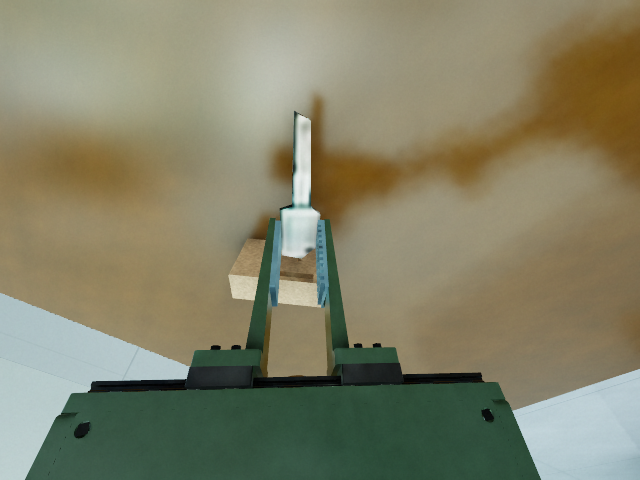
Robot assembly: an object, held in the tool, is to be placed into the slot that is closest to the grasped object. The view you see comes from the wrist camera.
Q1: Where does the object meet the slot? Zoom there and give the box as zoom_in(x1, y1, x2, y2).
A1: zoom_in(190, 130, 390, 330)
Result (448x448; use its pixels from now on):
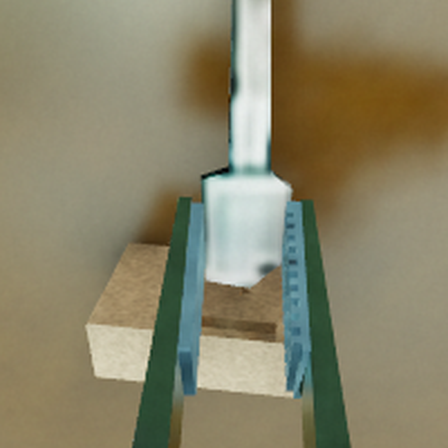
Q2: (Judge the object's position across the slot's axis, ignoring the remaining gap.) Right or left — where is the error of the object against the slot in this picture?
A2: Right
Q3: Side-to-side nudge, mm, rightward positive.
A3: -2.0 mm
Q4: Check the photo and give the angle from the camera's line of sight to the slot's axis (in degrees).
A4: 46
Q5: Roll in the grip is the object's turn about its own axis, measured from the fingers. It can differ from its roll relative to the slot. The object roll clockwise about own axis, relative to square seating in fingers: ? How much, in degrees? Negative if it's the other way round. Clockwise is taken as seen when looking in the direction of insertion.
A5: -6
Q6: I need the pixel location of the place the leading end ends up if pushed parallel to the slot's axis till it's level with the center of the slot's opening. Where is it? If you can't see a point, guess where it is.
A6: [242, 325]
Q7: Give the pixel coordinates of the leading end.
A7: [243, 285]
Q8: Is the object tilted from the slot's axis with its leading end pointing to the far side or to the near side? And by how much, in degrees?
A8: 0°
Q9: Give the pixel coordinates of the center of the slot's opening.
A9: [236, 324]
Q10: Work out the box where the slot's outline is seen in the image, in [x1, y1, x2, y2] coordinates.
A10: [195, 315, 277, 334]
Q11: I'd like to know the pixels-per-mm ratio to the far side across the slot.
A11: 2.1
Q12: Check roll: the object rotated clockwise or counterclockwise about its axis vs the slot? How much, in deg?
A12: 13° counterclockwise
